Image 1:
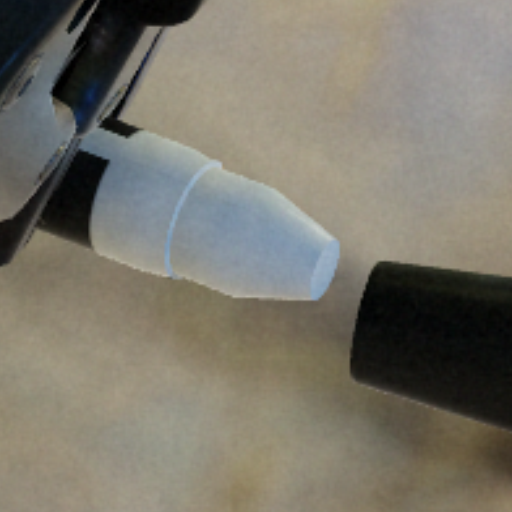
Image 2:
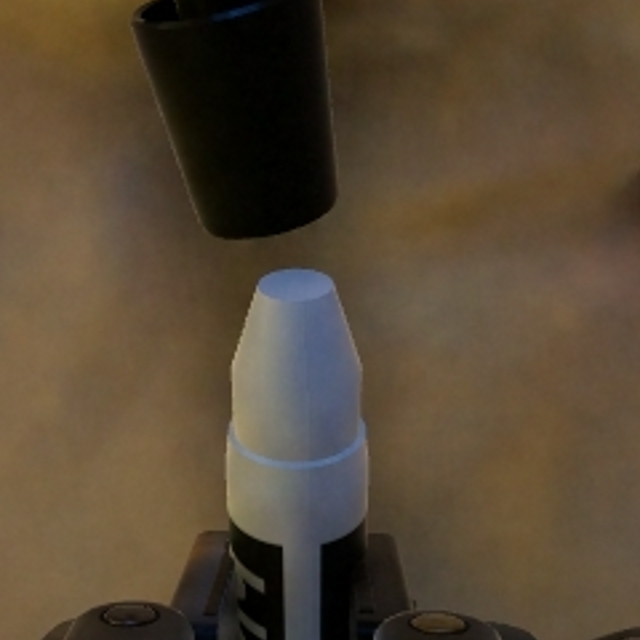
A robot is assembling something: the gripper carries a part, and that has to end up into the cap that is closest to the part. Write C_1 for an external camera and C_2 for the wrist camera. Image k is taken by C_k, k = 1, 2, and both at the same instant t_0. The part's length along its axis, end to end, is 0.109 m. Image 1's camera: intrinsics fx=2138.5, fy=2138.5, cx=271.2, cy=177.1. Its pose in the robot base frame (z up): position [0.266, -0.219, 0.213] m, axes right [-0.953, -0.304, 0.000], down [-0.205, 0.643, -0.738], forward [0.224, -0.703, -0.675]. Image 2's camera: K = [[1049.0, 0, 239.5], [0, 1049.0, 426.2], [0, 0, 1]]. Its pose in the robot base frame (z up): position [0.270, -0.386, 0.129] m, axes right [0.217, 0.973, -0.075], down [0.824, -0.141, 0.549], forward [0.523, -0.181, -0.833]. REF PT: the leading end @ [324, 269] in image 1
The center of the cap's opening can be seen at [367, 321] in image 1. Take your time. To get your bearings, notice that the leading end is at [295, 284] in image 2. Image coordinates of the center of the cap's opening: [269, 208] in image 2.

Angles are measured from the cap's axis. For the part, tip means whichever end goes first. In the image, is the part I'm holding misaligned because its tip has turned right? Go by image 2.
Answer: Yes
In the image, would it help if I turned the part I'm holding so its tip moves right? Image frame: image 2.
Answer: No
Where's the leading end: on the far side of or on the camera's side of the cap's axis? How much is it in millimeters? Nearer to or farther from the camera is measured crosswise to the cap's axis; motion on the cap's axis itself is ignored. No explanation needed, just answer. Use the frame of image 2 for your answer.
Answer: Camera's side, 10.1 mm
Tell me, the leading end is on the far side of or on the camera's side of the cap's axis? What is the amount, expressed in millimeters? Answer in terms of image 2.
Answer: Camera's side, 10.1 mm
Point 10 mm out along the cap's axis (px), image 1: [291, 304]
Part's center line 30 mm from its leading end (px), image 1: [115, 189]
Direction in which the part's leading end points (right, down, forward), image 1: [0.88, 0.33, -0.34]
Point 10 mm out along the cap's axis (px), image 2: [286, 289]
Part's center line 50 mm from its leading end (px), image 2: [298, 634]
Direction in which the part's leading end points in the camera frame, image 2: [-0.04, -0.84, -0.54]
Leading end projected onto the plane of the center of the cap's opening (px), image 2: [286, 241]
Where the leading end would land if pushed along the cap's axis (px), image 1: [363, 278]
